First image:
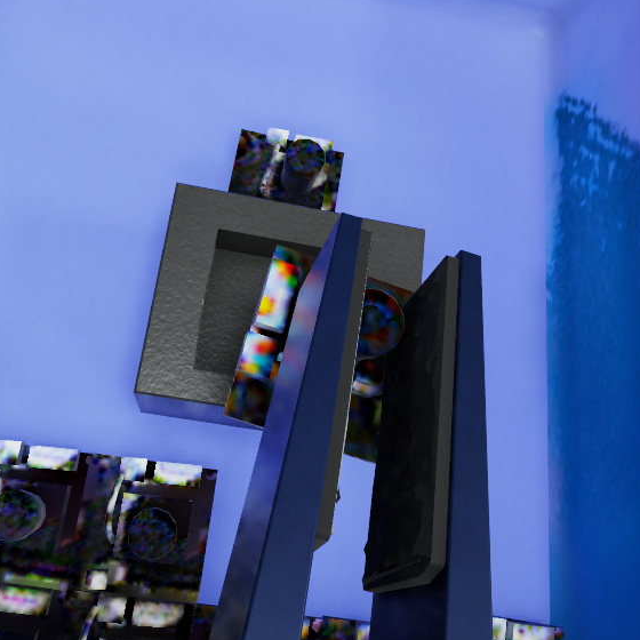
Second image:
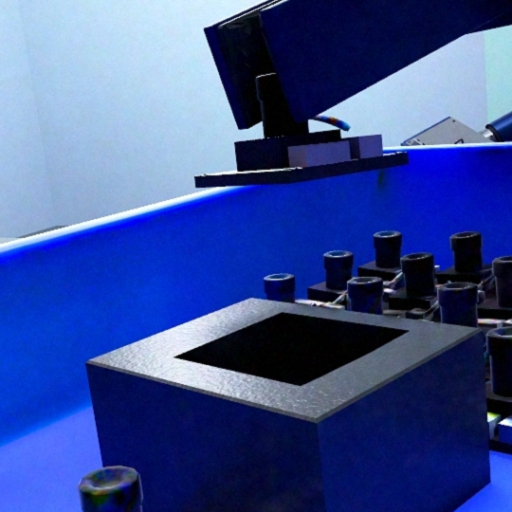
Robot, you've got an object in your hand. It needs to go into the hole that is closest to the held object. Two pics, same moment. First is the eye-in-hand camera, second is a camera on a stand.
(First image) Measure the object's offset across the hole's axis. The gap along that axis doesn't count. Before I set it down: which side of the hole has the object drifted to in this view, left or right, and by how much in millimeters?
Right, 6.7 millimeters

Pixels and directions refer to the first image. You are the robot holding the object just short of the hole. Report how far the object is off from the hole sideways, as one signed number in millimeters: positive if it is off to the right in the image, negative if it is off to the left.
+6.7 mm

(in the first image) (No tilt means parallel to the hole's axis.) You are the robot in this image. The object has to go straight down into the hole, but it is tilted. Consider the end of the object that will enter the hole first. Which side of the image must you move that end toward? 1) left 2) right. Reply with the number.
2

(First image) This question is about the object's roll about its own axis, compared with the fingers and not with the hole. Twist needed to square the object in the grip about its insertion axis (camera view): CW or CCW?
CCW

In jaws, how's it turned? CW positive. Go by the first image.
+3°

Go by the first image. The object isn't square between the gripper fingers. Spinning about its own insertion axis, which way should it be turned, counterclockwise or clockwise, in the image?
counterclockwise

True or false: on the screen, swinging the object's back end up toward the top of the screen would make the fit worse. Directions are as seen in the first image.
False

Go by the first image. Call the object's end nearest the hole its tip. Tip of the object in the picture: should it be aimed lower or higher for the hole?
lower

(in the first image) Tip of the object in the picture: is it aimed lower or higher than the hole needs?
higher

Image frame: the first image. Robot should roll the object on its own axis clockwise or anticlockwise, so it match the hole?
anticlockwise

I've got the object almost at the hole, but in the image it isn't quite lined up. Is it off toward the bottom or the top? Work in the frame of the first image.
bottom

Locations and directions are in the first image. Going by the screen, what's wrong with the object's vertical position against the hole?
It's low
